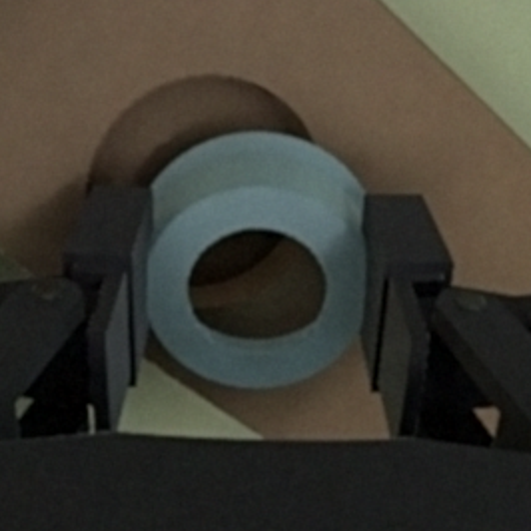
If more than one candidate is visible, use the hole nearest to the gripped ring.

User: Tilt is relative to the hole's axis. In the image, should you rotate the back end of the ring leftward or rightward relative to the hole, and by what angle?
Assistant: Rightward, 15°
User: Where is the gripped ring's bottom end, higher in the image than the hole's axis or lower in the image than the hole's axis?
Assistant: Lower
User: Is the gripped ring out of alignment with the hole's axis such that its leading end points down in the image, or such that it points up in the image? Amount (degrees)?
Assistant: 4° up
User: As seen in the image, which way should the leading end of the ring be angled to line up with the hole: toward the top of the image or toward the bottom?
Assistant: bottom
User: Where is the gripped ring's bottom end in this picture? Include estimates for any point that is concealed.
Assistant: (256, 249)
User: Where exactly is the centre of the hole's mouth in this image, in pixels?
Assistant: (208, 194)
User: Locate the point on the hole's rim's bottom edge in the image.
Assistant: (209, 307)
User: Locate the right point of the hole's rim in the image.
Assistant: (323, 187)
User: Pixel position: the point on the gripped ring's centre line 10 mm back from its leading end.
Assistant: (256, 276)
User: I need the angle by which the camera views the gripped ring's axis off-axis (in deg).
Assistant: 22
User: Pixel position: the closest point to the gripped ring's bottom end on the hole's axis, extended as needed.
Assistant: (217, 205)
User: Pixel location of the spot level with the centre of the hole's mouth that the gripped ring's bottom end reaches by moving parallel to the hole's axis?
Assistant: (245, 237)
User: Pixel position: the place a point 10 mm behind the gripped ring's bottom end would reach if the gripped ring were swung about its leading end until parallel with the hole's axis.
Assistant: (276, 270)
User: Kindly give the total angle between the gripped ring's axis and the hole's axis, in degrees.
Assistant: 16
